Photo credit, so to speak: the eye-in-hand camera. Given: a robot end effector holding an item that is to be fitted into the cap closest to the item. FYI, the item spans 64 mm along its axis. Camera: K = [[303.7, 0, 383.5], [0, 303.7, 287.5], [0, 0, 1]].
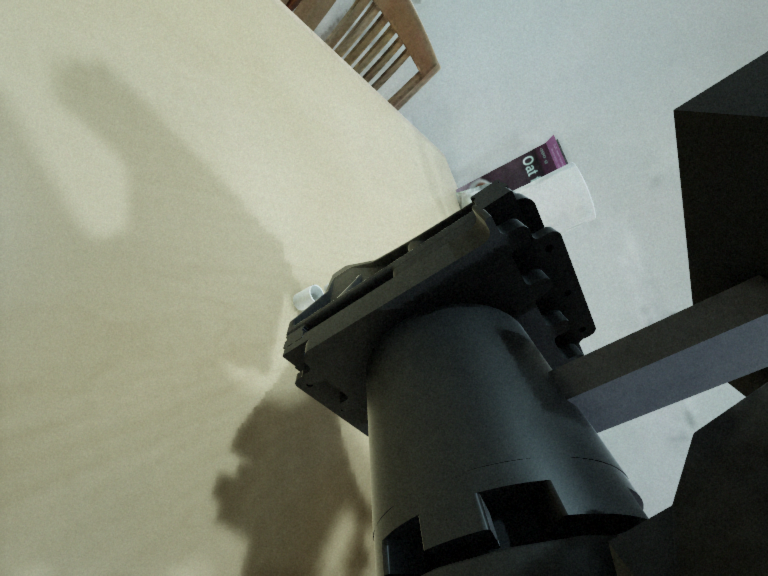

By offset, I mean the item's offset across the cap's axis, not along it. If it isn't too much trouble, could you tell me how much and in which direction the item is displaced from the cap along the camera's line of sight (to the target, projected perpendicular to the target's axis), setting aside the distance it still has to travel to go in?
6.9 mm toward the camera
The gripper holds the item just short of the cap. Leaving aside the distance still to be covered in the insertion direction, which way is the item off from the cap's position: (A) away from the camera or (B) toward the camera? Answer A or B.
B
